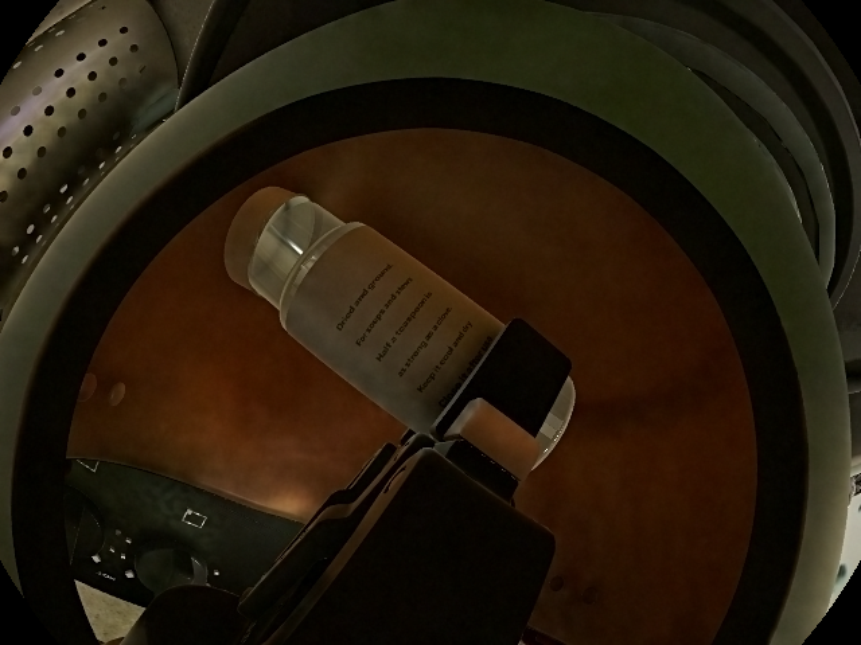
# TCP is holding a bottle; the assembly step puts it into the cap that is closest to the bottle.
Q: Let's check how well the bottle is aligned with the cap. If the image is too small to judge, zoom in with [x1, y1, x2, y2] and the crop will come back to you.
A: [80, 40, 510, 470]
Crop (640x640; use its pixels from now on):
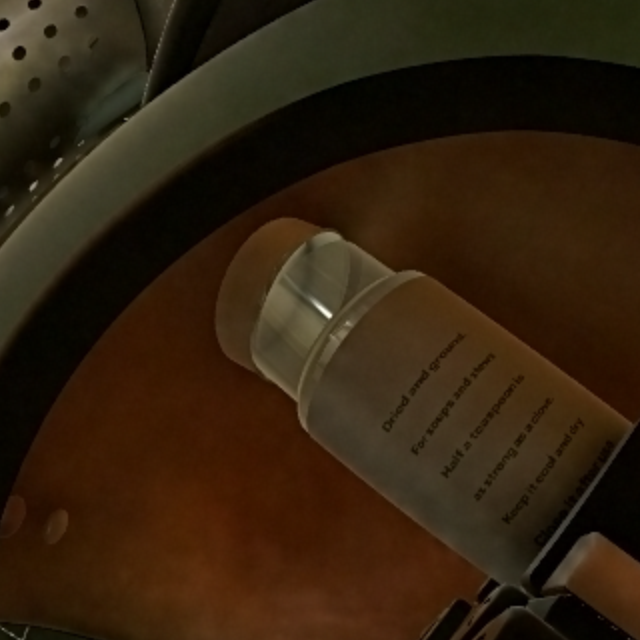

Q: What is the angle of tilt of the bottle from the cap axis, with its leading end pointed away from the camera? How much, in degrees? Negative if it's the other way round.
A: 2

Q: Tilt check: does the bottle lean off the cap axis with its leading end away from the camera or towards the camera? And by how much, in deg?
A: away, 2°

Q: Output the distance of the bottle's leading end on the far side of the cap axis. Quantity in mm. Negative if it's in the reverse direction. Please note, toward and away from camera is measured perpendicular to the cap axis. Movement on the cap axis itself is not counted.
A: -6.8

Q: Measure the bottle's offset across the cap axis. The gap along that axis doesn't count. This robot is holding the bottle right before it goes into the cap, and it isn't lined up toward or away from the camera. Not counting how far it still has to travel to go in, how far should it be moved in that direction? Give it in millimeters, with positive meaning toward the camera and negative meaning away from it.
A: -6.8 mm
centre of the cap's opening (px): (305, 307)
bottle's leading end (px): (309, 308)
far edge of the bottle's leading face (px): (338, 322)
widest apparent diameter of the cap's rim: 160 px
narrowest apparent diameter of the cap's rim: 72 px
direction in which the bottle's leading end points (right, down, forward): [-0.80, -0.60, 0.03]
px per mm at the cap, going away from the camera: 1.8
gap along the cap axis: 4.7 mm
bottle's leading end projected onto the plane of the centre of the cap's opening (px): (293, 301)
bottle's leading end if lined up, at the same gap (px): (320, 314)
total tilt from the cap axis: 12°
